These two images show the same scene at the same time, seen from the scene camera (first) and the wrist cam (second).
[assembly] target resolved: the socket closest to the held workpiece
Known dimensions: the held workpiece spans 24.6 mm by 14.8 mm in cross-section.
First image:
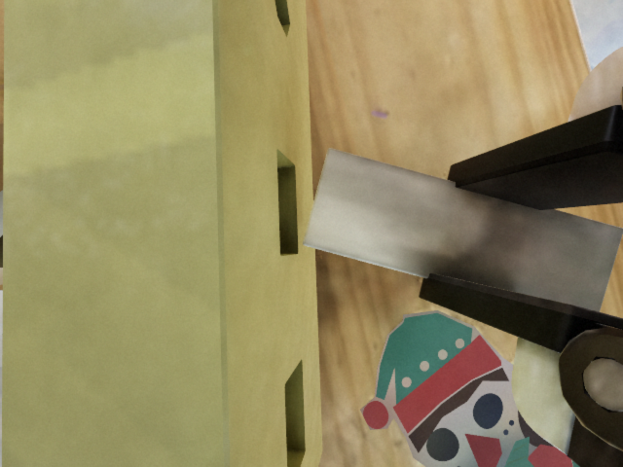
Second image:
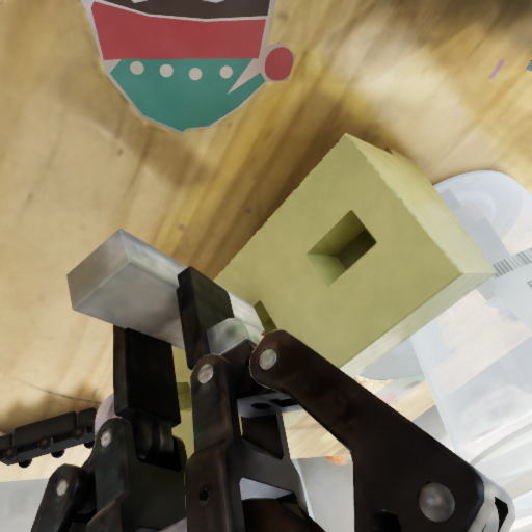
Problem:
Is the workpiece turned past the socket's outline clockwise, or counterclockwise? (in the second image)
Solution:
counterclockwise
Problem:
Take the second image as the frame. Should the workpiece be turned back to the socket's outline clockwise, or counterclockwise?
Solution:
clockwise
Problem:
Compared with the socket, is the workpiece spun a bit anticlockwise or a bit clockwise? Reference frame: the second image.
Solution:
anticlockwise
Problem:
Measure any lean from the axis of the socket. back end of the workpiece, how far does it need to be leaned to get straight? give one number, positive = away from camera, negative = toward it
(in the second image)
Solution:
+10°
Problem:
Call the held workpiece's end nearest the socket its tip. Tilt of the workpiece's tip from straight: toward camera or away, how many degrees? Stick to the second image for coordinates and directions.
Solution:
Away, 10°
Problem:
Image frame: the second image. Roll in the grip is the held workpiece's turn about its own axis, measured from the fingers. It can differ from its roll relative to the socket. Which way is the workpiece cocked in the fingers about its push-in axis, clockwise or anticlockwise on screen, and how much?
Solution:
anticlockwise, 4°
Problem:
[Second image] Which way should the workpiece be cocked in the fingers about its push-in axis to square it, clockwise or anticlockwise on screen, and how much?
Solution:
clockwise, 4°
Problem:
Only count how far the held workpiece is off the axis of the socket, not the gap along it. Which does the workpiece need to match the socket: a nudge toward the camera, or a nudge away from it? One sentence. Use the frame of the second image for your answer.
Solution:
It needs a nudge toward the camera.
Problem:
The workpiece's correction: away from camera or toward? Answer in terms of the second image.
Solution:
Toward the camera.
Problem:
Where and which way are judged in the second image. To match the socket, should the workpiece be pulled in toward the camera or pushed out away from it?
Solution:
Pulled in
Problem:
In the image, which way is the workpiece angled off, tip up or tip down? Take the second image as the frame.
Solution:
Tip down
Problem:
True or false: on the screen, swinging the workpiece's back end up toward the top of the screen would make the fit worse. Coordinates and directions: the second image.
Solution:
True
